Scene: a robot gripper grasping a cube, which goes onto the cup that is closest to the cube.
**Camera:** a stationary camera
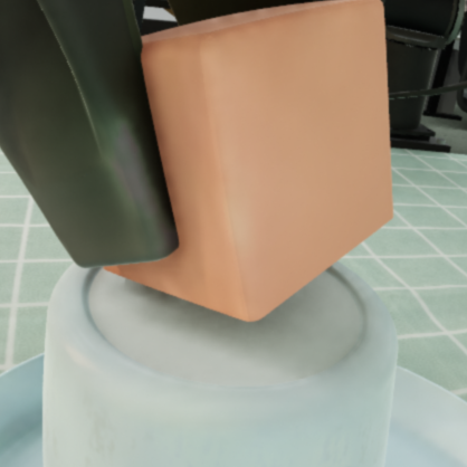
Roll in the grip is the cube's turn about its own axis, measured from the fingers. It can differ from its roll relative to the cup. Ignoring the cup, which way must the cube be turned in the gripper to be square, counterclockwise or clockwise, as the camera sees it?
It must be turned counterclockwise in the gripper.
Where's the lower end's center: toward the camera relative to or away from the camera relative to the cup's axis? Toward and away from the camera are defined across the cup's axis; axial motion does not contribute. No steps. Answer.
Away
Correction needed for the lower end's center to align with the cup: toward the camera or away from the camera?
Toward
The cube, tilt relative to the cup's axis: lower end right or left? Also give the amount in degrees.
Right, 17°
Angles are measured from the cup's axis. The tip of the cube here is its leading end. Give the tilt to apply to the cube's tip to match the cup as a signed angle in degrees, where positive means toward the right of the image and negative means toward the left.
-17°
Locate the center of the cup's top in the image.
(225, 297)
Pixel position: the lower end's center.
(248, 240)
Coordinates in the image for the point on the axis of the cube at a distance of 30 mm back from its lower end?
(218, 44)
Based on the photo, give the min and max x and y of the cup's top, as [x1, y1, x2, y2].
[52, 223, 396, 418]
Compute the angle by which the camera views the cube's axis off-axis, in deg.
67°
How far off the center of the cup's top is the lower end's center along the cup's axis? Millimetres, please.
9.1 mm
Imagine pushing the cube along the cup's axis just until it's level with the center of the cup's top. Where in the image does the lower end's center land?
(241, 291)
